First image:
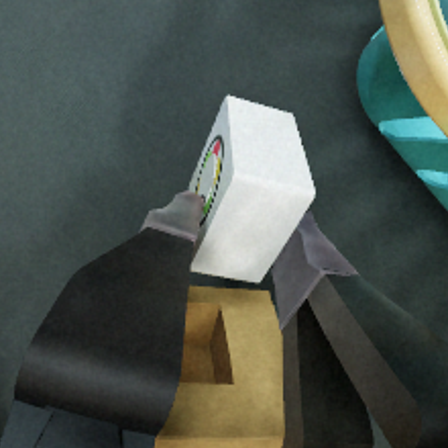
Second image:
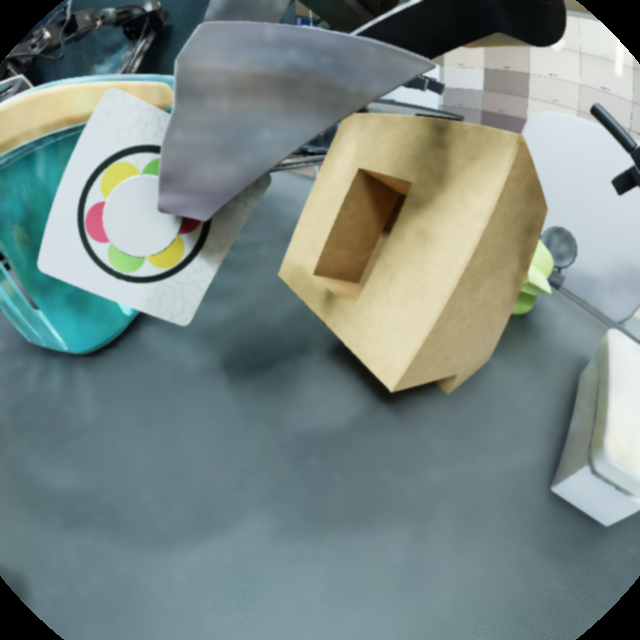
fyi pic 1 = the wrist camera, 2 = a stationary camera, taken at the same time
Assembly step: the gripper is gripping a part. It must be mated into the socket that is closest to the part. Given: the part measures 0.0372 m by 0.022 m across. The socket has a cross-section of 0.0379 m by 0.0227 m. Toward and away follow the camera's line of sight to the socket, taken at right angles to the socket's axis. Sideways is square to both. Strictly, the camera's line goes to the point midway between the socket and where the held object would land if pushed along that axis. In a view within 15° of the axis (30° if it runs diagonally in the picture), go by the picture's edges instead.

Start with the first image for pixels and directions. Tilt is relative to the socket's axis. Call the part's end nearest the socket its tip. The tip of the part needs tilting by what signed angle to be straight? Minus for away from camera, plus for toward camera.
+12°
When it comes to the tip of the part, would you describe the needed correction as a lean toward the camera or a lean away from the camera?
Toward
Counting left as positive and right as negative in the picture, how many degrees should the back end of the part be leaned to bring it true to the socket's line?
10°
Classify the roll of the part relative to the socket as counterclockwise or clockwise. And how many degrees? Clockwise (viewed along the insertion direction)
clockwise, 1°
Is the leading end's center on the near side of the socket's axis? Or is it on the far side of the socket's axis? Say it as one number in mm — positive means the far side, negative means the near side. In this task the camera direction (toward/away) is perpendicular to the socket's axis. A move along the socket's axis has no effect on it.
+12.4
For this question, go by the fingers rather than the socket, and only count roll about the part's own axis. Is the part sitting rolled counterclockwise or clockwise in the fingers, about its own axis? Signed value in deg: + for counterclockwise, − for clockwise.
+5
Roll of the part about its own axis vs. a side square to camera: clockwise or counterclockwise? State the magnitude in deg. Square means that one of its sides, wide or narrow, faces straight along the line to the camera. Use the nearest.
counterclockwise, 21°
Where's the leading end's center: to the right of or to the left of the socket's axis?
right
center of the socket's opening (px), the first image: (193, 339)
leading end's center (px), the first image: (220, 232)
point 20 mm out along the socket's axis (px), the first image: (203, 295)
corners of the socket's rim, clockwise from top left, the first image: (158, 299), (221, 304), (235, 384), (159, 380)
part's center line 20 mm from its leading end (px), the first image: (244, 186)
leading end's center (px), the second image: (219, 241)
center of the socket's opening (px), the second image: (356, 233)
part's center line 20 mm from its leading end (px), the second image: (144, 204)
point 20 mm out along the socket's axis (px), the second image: (299, 213)
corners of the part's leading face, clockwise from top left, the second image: (252, 170), (275, 177), (187, 328), (185, 286)
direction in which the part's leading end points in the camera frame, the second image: [0.71, 0.32, 0.63]
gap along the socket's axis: 35.9 mm
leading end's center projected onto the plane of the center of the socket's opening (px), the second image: (333, 264)
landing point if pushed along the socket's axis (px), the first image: (201, 315)
